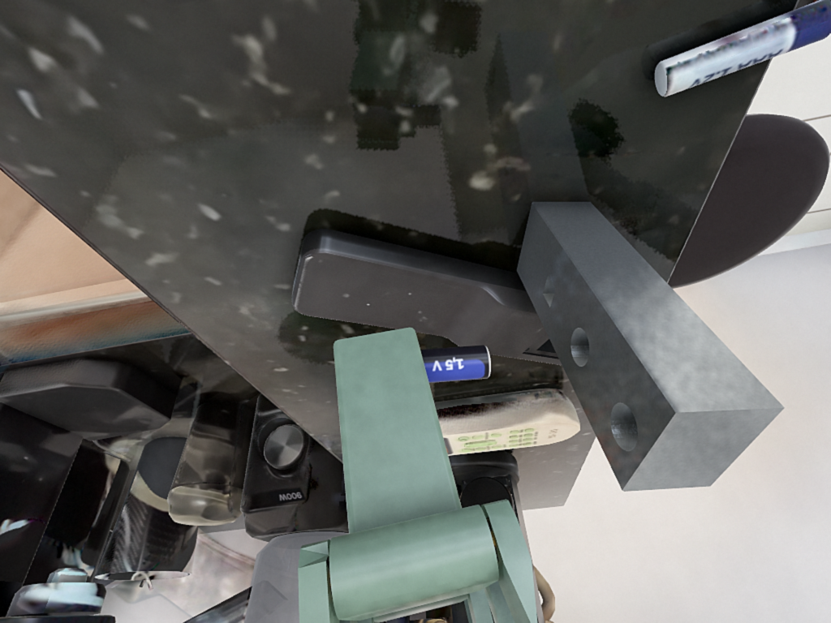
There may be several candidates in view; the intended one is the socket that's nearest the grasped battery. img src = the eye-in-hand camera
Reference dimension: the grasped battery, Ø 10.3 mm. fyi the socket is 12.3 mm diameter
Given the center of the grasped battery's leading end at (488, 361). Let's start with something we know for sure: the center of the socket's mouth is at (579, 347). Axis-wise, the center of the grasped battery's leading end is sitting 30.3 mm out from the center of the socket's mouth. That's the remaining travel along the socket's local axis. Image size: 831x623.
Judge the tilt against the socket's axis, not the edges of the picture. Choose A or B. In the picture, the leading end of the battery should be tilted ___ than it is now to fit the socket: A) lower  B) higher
A

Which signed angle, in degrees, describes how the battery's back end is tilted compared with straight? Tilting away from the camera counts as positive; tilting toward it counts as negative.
+3°

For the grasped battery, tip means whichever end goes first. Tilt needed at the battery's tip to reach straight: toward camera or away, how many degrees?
Away, 3°

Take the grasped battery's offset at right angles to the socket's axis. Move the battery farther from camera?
Yes

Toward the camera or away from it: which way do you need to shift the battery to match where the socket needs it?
Away

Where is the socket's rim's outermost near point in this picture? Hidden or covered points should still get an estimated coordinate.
(589, 346)

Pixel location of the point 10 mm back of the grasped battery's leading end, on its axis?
(455, 363)

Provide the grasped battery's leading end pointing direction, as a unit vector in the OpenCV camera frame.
[1.00, -0.07, 0.04]

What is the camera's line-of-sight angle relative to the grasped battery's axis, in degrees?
78

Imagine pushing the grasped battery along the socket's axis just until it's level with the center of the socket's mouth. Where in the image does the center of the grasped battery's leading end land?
(582, 358)

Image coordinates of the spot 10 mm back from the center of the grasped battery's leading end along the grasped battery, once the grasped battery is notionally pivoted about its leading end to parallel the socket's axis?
(456, 362)

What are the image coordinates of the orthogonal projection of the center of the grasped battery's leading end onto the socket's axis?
(486, 349)
